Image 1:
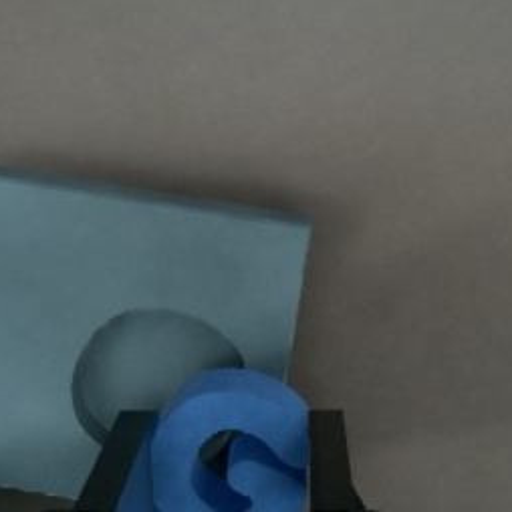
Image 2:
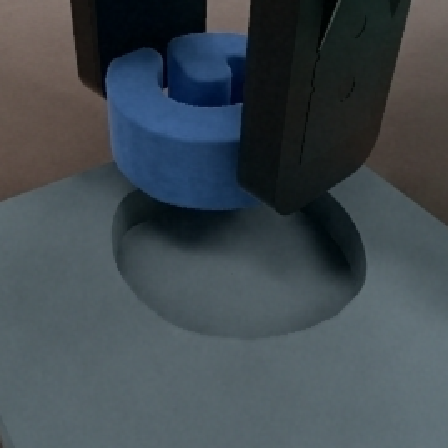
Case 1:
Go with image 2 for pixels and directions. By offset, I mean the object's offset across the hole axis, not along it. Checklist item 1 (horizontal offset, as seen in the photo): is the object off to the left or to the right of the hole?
Left
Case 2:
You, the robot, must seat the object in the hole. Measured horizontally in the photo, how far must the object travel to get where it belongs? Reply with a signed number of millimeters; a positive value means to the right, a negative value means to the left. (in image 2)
+4 mm
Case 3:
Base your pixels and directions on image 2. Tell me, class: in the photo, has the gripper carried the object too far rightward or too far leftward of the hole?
It has carried it too far leftward.
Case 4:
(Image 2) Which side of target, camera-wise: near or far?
Far.
